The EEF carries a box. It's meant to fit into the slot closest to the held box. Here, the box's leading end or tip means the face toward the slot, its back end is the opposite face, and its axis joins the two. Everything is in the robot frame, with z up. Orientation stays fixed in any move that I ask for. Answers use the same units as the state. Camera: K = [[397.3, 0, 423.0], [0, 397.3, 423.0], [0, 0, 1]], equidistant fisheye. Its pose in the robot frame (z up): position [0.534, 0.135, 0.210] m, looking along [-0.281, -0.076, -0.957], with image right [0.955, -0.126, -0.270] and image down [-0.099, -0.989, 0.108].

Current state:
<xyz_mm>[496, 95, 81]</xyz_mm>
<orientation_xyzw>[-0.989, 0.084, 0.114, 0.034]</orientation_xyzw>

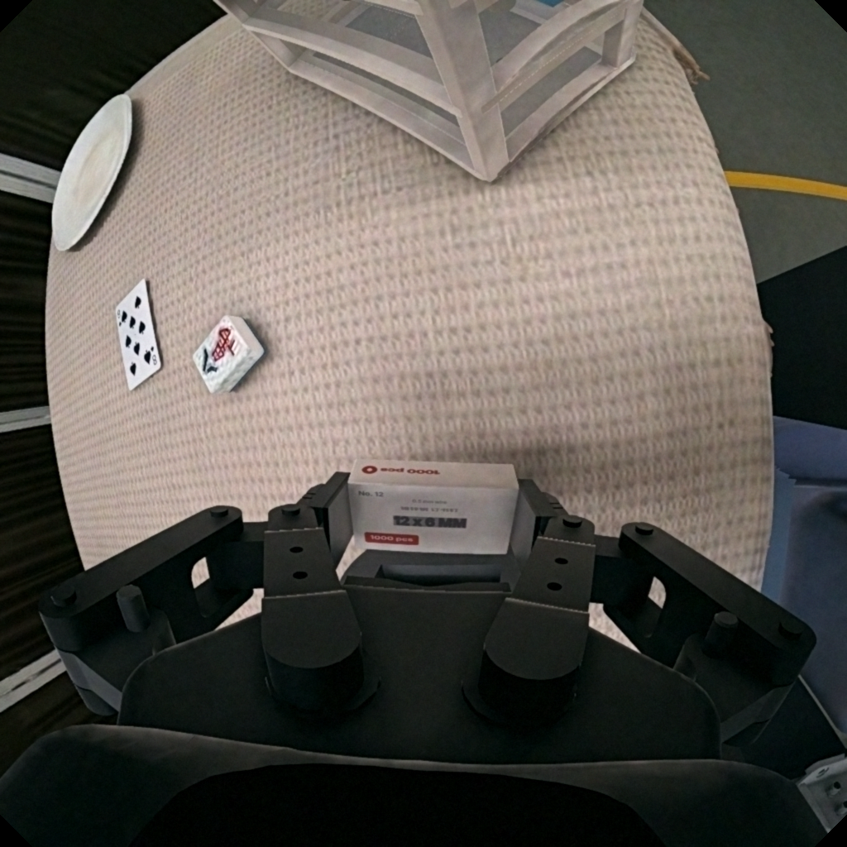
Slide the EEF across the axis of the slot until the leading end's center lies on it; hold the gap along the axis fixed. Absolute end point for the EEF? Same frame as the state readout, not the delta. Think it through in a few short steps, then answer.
Now at [496, 95, 81]
Move by [-5, 2, -9]
x: 496 - 5 = 491
y: 95 + 2 = 97
z: 81 - 9 = 72
Final answer: [491, 97, 72]
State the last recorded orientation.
[-0.989, 0.084, 0.114, 0.034]
